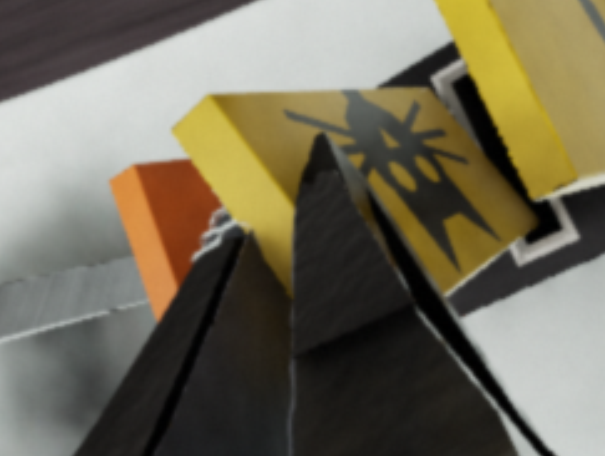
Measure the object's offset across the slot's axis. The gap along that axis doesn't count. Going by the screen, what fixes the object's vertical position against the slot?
Bring it higher
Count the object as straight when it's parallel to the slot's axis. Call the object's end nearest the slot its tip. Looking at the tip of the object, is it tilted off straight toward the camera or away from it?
Away
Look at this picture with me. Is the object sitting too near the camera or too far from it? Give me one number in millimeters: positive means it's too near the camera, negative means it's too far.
-4.7 mm
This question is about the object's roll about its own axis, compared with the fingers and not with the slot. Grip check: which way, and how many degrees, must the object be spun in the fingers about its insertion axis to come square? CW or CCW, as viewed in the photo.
CW 13°
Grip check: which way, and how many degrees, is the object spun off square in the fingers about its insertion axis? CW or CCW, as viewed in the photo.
CCW 13°
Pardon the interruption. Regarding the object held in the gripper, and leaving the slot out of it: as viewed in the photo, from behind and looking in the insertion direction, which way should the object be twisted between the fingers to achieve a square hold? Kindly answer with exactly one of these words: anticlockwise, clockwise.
clockwise
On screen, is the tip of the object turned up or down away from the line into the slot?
up
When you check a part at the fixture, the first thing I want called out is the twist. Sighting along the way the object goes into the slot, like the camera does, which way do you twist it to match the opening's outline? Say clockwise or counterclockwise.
clockwise
